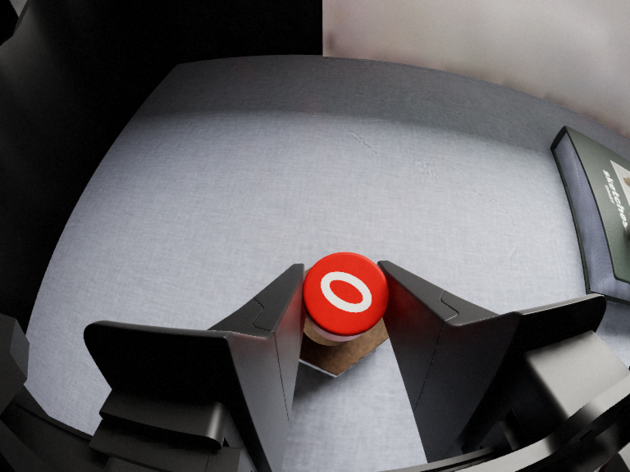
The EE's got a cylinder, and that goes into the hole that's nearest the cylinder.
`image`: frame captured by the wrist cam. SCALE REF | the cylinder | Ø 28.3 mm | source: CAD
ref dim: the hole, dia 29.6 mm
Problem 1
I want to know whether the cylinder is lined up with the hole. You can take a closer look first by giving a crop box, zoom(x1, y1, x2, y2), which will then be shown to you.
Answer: zoom(260, 250, 410, 400)
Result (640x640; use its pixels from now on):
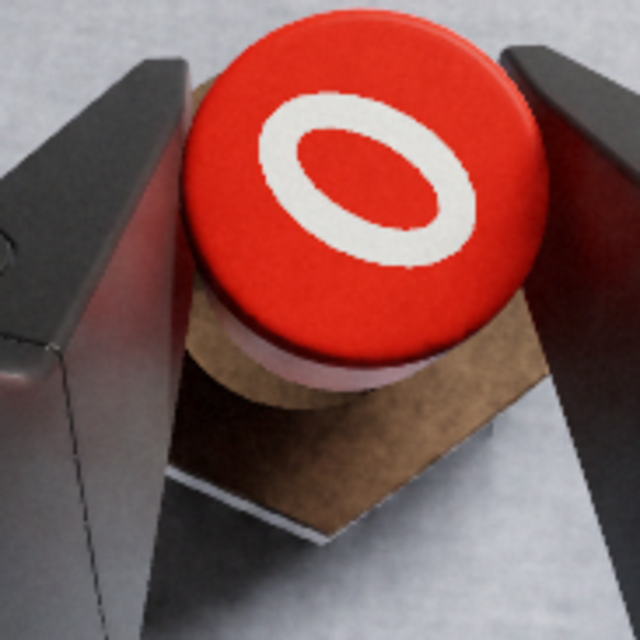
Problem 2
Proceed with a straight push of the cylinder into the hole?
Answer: No. Swing the cylinder's back end 6 deg up in the image, pivoting on its bottom. Move the cylinder 4 mm left and 1 mm up in the image. Then guide it straight in.
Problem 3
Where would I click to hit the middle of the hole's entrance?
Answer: [303, 272]
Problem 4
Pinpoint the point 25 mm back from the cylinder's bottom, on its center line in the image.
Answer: [363, 191]
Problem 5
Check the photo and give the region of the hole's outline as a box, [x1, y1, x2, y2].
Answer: [163, 142, 442, 409]
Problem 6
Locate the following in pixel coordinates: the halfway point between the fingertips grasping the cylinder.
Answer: [325, 108]
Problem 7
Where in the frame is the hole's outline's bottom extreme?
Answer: [305, 409]
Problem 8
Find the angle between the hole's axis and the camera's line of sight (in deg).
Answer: 15 deg
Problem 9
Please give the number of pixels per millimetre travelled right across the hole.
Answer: 9.4
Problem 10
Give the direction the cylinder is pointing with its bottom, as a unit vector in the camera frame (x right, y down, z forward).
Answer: [0.03, 0.41, 0.91]
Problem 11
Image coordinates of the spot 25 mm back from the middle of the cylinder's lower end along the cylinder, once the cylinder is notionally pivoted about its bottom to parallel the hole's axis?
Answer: [361, 160]
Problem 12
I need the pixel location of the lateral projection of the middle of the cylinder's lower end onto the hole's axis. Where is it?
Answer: [306, 242]
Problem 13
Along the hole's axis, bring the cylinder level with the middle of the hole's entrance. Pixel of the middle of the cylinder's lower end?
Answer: [337, 276]
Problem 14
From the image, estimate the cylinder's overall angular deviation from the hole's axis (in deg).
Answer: 6 deg
